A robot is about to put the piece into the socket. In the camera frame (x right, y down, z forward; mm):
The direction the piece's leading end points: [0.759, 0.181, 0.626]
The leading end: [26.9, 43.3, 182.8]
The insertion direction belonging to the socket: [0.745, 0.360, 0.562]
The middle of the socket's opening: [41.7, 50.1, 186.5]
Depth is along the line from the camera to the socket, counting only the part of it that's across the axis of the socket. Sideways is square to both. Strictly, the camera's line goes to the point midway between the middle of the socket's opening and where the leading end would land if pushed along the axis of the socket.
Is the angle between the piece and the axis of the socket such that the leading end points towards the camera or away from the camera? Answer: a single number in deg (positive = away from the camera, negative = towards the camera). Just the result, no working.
3
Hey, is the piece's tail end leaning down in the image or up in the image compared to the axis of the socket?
Down
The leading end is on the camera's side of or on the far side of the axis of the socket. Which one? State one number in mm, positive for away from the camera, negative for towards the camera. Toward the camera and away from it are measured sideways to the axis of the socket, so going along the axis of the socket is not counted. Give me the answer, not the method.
6.0
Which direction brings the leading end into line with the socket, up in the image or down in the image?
Down
